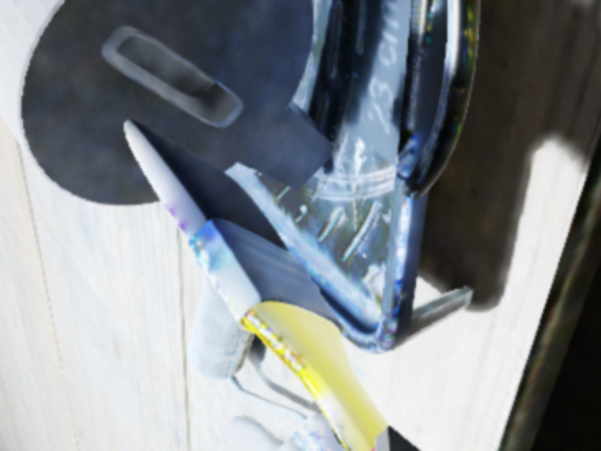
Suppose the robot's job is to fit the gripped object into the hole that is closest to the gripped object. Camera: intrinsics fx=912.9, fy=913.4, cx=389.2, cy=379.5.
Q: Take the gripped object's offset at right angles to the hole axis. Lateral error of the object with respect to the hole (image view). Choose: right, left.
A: Left
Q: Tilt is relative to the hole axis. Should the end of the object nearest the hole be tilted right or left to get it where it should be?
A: left
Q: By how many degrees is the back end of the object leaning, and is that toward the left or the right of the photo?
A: 4°, toward the left.
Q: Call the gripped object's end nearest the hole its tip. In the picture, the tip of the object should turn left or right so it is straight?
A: left
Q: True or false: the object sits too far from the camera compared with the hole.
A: True
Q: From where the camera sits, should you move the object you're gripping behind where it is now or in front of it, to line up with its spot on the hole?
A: In front
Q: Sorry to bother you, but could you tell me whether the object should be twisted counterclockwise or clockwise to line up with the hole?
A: Counterclockwise
